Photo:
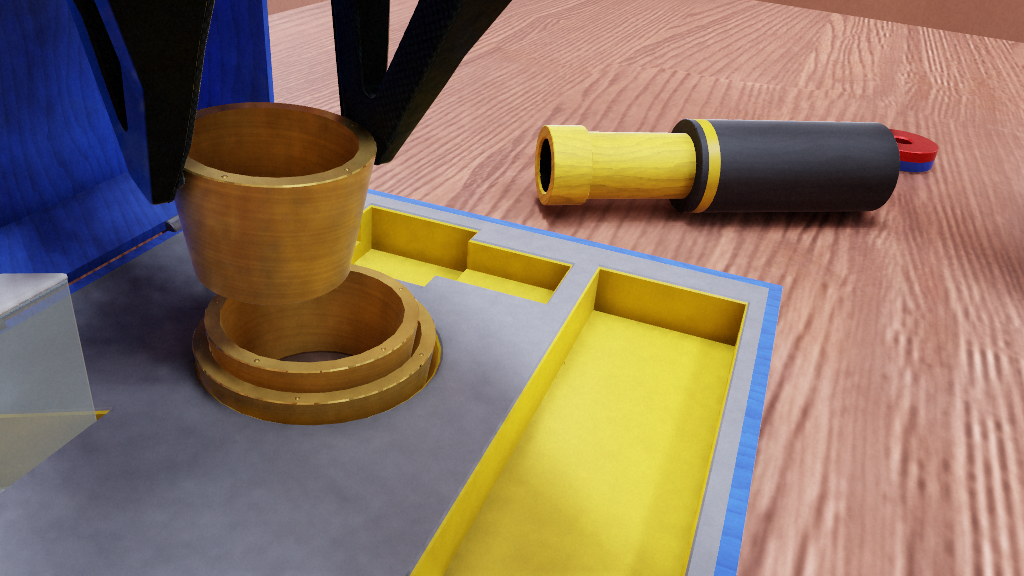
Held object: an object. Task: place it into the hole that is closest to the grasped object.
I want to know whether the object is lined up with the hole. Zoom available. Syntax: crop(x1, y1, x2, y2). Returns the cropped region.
crop(50, 36, 590, 576)
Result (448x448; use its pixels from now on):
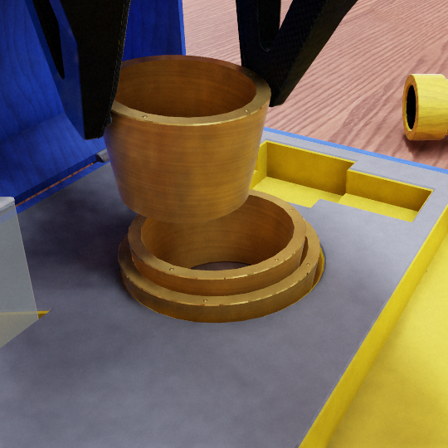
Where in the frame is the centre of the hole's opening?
(219, 227)
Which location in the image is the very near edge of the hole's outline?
(223, 270)
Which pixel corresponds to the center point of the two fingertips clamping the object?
(180, 107)
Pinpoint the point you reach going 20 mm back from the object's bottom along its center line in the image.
(184, 122)
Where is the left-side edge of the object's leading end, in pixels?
(118, 189)
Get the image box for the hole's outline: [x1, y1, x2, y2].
[141, 192, 293, 270]
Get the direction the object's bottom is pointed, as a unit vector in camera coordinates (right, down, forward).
[-0.13, 0.84, 0.53]
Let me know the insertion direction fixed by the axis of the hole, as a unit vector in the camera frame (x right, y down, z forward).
[-0.08, 0.87, 0.49]
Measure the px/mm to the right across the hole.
3.5
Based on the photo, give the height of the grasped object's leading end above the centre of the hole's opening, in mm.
15.1
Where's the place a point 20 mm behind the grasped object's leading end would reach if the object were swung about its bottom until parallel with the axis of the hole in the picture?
(181, 121)
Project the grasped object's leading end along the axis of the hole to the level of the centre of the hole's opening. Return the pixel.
(188, 236)
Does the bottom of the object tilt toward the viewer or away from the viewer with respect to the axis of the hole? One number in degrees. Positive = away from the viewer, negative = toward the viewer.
3.0
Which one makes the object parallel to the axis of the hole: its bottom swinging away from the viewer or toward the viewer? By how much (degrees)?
3.0 deg toward
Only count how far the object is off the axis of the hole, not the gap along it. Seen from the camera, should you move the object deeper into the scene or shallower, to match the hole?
Deeper
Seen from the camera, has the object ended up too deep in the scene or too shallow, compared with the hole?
Too shallow
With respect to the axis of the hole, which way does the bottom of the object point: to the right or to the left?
left
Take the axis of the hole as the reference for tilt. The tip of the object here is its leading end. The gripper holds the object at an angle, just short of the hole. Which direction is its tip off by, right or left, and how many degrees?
Left, 2.1 degrees
